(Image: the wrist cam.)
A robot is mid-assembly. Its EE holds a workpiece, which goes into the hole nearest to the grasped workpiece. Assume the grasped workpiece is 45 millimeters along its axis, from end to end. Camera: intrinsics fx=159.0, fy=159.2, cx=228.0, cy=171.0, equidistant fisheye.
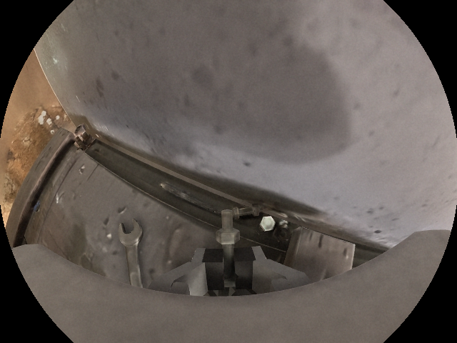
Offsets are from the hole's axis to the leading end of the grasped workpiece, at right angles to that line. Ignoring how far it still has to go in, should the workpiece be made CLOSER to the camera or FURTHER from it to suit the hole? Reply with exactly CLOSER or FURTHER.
CLOSER

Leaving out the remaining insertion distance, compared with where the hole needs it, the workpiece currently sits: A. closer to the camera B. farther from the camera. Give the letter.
B

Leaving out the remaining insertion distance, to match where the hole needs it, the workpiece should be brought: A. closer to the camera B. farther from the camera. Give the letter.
A

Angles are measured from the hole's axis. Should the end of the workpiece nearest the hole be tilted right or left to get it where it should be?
left

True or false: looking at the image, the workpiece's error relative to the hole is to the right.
True

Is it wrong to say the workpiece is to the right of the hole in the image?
No
